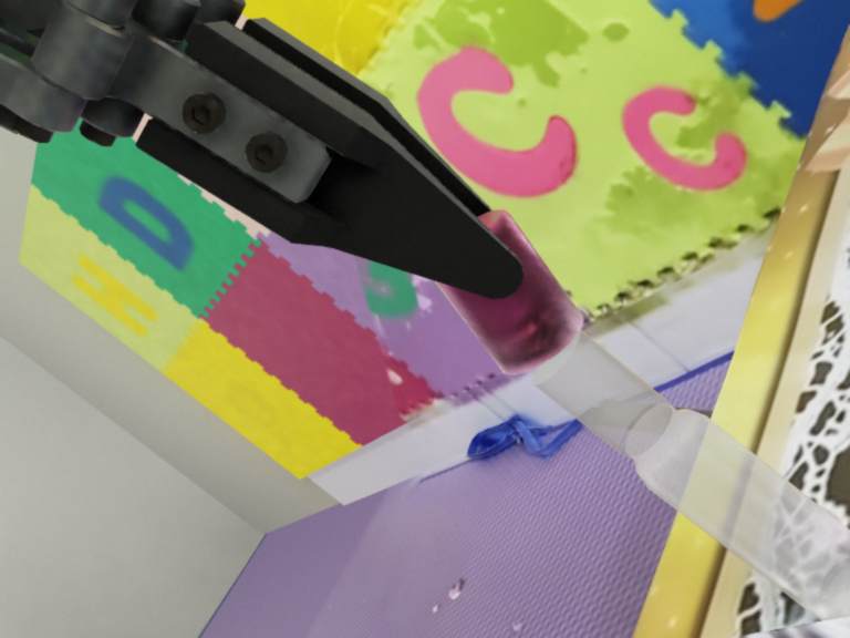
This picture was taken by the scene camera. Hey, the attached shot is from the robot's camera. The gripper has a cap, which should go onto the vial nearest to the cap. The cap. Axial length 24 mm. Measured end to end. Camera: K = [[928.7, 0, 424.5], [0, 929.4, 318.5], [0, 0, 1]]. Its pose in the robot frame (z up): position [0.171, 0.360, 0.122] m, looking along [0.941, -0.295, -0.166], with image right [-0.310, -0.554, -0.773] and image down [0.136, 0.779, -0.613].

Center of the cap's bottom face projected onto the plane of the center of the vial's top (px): (555, 354)
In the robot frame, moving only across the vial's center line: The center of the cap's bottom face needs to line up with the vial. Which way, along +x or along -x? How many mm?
0 mm
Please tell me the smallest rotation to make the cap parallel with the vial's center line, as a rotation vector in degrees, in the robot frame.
[-12, 9, 0]
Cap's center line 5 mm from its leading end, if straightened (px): (520, 326)
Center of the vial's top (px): (555, 356)
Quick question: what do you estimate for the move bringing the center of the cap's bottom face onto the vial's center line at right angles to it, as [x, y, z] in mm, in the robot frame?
[-0.2, 0.3, 0.0]
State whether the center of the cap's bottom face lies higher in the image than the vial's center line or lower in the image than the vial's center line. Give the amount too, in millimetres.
0 mm
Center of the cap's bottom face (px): (542, 343)
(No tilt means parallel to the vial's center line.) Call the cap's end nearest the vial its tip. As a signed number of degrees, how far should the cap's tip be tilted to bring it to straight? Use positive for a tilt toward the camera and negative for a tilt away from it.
+5°
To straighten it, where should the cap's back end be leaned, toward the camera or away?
It should be leaned away from the camera.
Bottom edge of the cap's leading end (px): (503, 373)
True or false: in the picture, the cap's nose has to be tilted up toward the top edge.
True
